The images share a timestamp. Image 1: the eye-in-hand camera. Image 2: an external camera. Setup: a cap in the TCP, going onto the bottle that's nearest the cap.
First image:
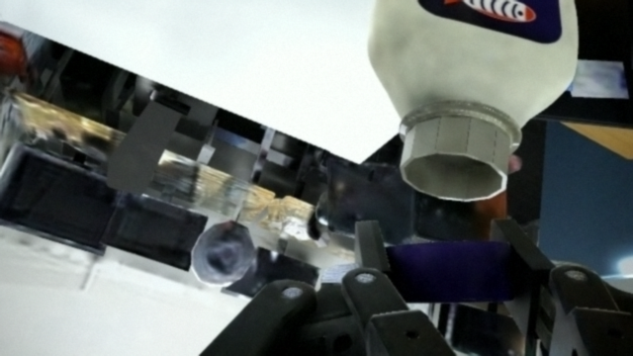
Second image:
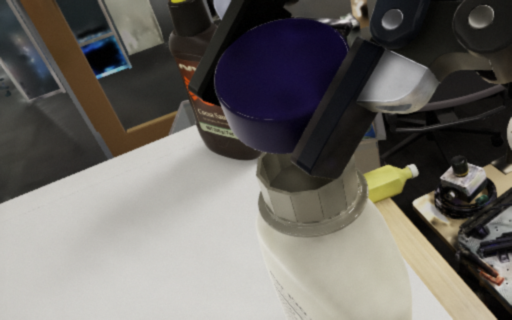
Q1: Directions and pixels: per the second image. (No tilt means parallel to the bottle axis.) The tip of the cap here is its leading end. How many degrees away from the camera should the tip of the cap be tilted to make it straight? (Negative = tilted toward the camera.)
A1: -18°

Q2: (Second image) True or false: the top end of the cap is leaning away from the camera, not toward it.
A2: False

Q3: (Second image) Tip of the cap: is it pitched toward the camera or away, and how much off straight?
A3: Away, 18°
